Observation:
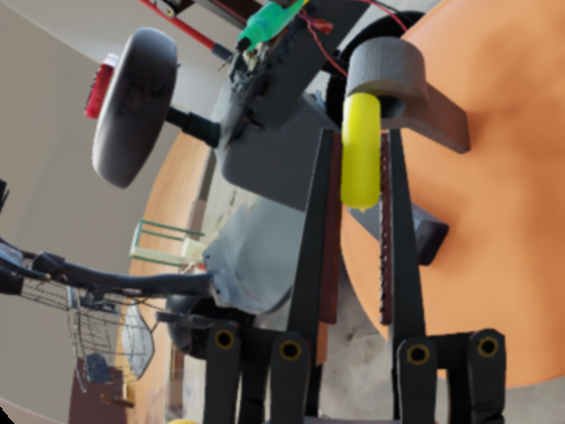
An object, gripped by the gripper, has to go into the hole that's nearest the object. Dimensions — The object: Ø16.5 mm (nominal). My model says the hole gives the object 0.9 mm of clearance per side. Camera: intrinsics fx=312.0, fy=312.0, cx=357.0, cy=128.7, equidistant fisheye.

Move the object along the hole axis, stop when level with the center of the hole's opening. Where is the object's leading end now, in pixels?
(362, 98)
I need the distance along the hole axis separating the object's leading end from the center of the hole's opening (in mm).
3.2
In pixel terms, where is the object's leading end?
(361, 103)
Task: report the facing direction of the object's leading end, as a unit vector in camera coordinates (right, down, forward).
[0.03, -0.84, 0.55]
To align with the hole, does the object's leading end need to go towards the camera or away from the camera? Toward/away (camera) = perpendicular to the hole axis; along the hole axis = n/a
Away
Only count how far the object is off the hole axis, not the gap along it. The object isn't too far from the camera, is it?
No, it isn't.
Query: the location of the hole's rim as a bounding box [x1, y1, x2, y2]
[367, 95, 405, 118]
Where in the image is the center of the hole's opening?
(386, 107)
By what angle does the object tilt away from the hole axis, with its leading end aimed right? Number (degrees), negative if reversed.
-3
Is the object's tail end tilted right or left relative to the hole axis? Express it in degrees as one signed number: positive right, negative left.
3
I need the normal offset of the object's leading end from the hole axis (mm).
12.8
